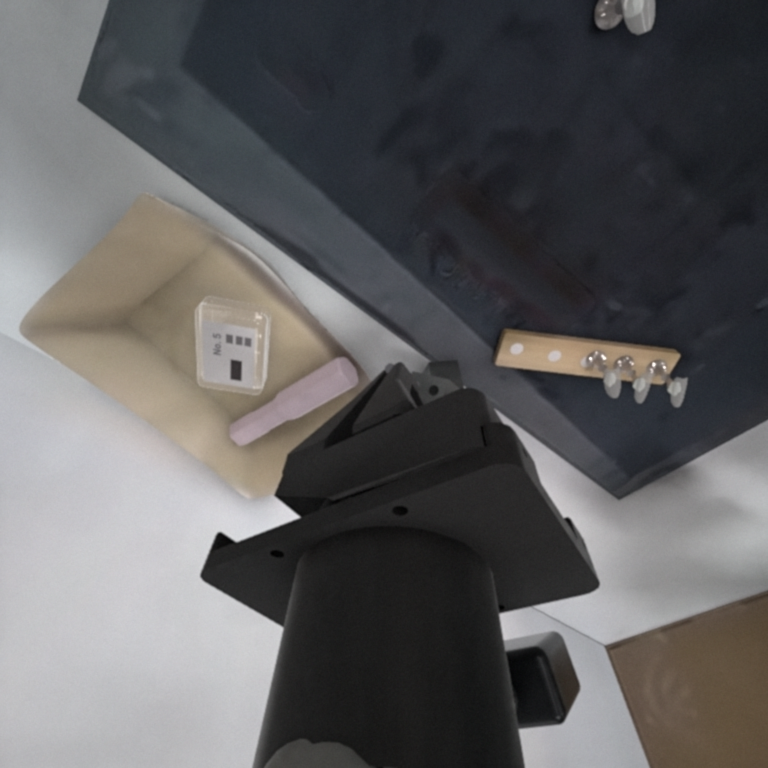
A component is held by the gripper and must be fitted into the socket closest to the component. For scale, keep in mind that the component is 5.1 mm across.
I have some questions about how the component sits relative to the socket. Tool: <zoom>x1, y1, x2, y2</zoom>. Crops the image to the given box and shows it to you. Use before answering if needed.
<zoom>380, 340, 480, 440</zoom>
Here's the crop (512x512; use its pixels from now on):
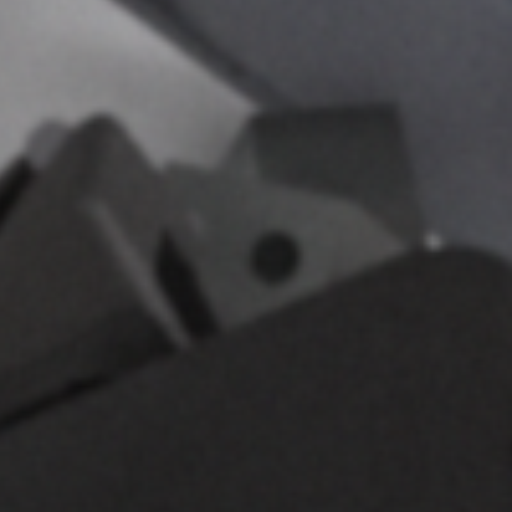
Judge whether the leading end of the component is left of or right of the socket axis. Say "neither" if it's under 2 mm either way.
Left
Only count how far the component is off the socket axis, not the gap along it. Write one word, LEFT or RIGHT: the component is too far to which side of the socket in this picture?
LEFT
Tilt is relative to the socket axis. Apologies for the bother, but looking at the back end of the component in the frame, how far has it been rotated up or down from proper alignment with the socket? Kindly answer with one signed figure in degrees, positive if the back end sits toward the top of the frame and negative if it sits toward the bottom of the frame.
+4°
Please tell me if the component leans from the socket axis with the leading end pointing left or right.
Right
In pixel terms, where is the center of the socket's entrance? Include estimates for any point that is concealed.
(274, 257)
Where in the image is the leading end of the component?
(179, 234)
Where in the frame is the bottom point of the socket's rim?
(275, 285)
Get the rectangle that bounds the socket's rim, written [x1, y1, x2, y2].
[248, 230, 301, 285]
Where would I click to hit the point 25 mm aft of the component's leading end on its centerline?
(55, 150)
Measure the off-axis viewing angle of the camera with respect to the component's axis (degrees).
33 degrees
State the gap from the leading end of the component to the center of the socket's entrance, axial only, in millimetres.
10 mm
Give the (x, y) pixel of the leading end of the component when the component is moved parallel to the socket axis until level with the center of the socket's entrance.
(215, 258)
